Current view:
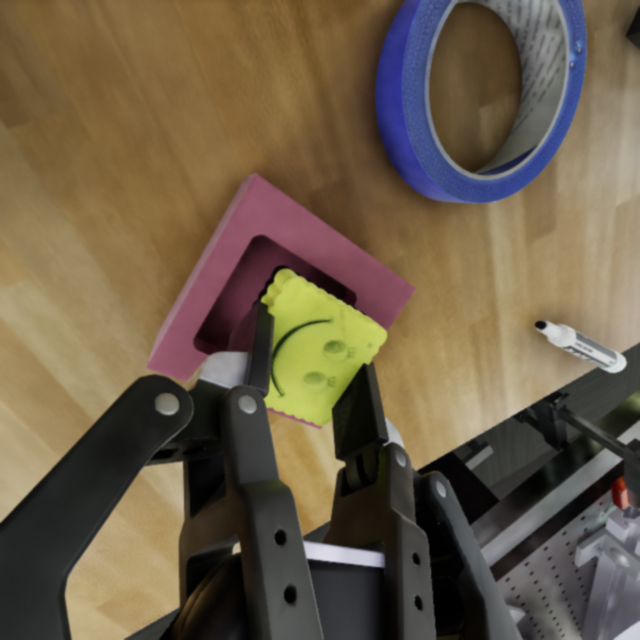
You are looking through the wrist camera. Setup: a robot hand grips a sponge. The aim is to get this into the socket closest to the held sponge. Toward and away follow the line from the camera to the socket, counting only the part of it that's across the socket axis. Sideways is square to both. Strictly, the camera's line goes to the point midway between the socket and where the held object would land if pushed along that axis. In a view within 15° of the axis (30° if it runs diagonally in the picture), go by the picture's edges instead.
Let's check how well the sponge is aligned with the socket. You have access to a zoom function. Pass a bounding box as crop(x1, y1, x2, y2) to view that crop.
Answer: crop(110, 140, 470, 500)
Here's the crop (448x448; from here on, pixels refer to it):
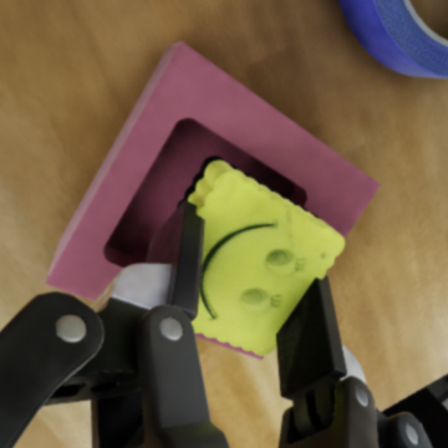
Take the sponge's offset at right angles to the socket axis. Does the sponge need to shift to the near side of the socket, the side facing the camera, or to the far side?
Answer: near
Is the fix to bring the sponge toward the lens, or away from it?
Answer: Toward the lens, 9.8 mm.
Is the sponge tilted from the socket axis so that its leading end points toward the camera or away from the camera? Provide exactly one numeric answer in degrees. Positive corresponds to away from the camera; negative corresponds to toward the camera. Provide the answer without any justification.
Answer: -1
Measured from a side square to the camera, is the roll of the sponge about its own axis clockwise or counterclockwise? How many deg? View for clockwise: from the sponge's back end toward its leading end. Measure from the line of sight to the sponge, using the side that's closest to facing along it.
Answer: 29° counterclockwise
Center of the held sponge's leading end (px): [232, 246]
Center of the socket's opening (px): [211, 223]
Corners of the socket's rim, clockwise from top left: [182, 112], [311, 193], [233, 312], [97, 257]
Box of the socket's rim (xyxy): [97, 112, 311, 312]
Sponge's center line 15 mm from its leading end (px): [243, 265]
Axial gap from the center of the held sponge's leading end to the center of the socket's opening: 4.5 mm
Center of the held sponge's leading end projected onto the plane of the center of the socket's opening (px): [229, 241]
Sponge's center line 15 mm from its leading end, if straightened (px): [243, 265]
